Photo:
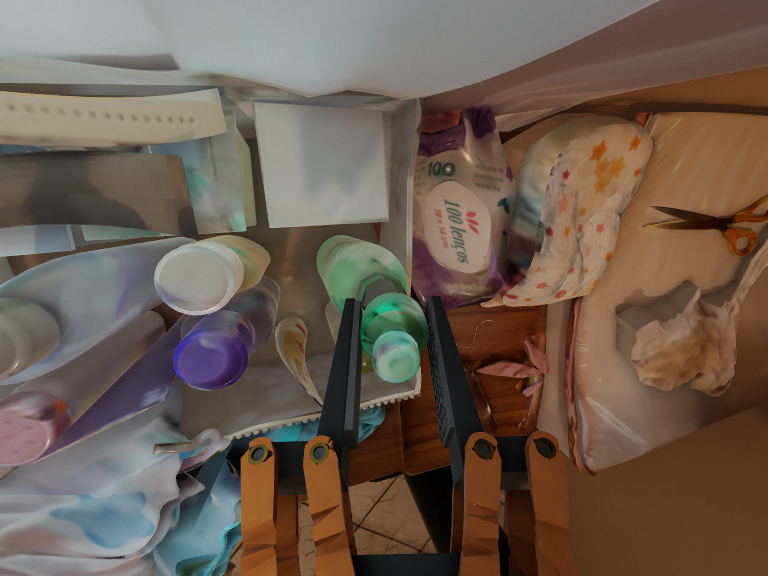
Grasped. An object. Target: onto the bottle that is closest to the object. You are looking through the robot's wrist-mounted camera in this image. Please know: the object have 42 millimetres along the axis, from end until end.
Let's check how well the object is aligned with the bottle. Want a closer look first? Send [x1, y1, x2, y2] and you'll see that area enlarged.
[350, 250, 490, 390]
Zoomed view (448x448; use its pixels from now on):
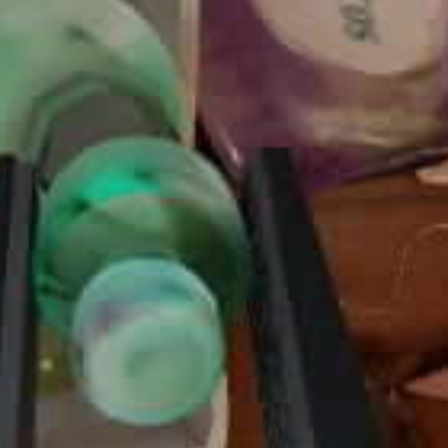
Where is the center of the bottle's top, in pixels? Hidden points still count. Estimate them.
(111, 160)
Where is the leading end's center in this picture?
(139, 231)
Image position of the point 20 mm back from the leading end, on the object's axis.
(143, 286)
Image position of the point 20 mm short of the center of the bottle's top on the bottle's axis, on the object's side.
(147, 193)
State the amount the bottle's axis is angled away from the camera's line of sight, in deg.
23°
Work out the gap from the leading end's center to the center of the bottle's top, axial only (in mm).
13.7 mm
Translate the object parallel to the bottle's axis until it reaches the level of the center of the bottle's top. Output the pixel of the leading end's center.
(115, 206)
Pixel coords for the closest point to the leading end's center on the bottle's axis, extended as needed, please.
(135, 182)
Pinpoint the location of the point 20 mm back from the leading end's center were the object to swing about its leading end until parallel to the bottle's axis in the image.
(181, 276)
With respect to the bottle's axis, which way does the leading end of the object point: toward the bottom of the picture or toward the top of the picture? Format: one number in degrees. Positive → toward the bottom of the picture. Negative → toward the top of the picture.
-3
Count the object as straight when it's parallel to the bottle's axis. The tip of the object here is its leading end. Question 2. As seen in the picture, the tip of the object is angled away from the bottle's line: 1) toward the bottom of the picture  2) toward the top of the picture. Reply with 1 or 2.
2
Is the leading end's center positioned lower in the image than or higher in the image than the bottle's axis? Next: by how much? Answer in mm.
lower, 8.6 mm
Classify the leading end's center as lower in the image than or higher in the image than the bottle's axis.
lower
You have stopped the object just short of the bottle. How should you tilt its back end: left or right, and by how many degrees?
Right, 17°
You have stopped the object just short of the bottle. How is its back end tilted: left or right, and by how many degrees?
Left, 17°
